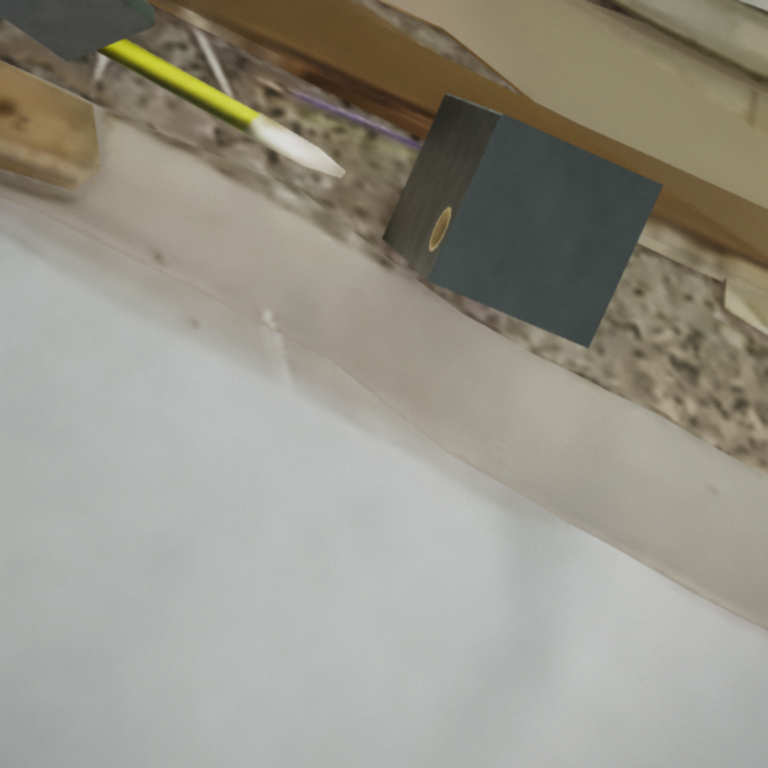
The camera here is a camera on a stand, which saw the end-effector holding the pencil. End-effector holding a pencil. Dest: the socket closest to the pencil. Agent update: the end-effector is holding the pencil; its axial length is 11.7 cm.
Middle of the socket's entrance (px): (440, 229)
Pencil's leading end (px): (343, 174)
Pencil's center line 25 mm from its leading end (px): (247, 121)
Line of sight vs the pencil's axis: 84.3°
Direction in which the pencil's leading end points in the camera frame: [0.87, 0.47, 0.17]
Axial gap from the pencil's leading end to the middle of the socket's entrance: 26.8 mm
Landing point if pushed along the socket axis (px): (448, 219)
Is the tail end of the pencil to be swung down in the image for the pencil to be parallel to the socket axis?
Yes
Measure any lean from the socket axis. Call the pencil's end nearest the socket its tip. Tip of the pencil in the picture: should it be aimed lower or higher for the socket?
higher
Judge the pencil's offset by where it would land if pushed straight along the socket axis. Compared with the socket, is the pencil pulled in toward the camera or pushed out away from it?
Pulled in
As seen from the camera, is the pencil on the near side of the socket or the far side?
near
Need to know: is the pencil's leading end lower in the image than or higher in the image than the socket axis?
Higher
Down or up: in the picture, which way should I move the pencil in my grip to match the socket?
down
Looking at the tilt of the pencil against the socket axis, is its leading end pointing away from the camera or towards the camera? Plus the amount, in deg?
4.4° towards
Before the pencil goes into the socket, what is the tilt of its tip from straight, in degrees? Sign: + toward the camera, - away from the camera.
+4.4°
